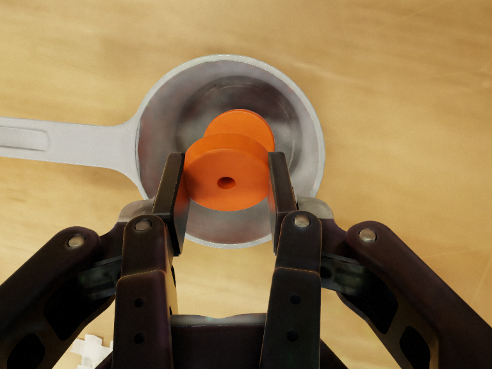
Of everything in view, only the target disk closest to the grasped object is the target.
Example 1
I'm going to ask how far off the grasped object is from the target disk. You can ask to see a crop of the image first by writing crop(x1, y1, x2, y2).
crop(140, 50, 330, 240)
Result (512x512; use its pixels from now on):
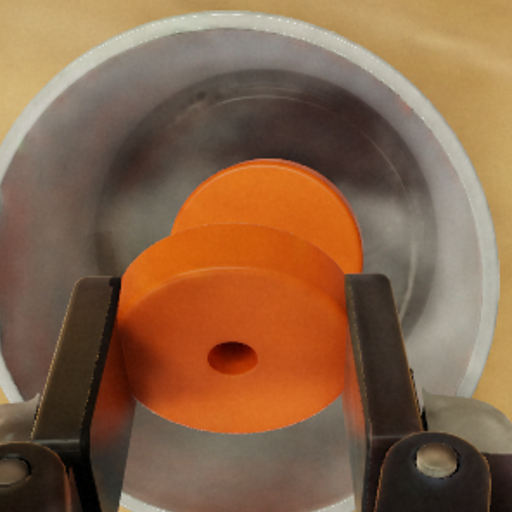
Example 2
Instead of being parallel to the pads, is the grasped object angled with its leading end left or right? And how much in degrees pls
right, 0.1°
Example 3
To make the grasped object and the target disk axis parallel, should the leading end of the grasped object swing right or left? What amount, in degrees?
right, 5.3°
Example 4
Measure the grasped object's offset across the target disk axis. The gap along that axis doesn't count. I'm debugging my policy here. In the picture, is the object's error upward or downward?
Downward
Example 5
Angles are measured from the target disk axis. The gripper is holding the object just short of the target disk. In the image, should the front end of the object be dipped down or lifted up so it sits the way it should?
down
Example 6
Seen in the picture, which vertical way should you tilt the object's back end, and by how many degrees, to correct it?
Up, 33.6°
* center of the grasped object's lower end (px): (236, 312)
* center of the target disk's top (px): (264, 261)
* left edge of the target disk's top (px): (166, 260)
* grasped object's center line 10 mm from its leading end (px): (234, 360)
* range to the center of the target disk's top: 18.5 cm
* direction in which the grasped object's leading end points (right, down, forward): [-0.02, -0.75, 0.66]
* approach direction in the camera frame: [0.09, -0.25, 0.96]
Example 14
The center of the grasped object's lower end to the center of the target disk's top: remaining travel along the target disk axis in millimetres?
Hard to tell from nearly end-on: roughly 21 to 40 mm. A side view would settle it.
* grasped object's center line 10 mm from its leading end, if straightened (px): (226, 326)
